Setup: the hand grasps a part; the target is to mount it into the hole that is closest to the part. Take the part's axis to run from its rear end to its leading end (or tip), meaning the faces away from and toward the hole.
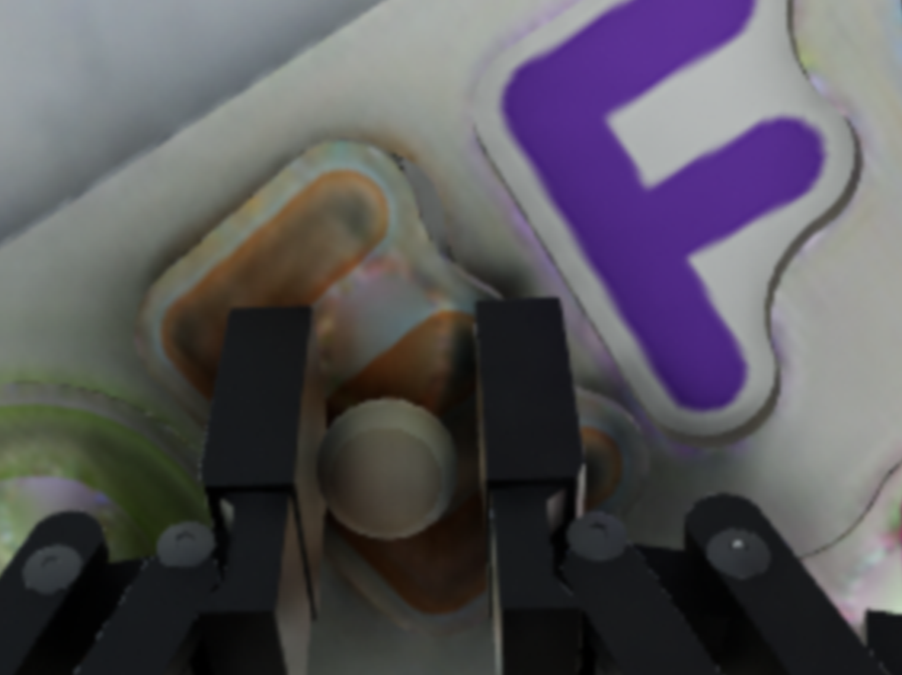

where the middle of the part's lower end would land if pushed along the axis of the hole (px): (397, 367)
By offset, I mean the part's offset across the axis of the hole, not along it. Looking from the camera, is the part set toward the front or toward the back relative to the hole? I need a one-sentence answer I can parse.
It is set toward the front.
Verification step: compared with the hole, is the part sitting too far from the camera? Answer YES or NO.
NO
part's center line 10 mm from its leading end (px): (389, 426)
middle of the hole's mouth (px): (391, 393)
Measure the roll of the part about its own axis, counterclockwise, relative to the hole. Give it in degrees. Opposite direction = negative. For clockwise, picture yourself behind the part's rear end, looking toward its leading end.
8.2
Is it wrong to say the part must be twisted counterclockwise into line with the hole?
Yes
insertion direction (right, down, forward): [0.07, -0.43, 0.90]
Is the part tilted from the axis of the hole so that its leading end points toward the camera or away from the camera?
away
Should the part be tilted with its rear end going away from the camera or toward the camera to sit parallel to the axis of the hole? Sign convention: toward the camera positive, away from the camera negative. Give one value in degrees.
-7.1
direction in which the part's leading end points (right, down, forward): [0.06, -0.32, 0.95]
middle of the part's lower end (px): (394, 392)
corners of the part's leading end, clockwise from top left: (112, 322), (347, 100), (673, 462), (434, 650)
